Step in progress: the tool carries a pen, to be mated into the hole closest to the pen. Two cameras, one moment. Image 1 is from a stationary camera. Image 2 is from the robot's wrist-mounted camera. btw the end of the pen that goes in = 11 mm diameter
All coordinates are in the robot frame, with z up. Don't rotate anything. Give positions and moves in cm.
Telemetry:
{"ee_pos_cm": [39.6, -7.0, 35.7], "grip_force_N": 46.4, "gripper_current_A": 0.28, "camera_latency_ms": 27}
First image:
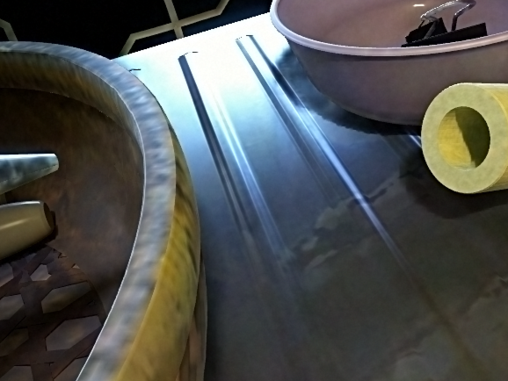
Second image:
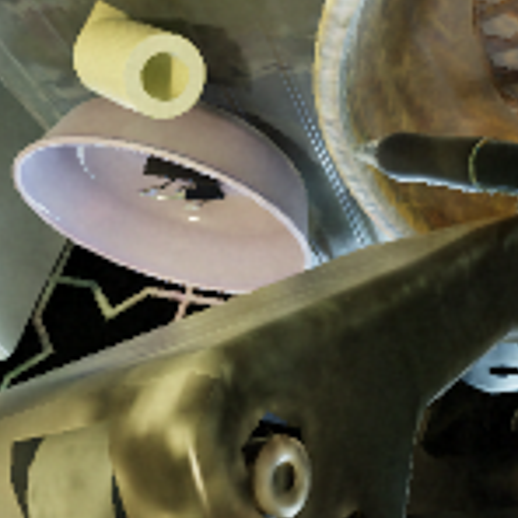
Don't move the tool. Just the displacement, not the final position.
[0.0, 0.0, 0.0]
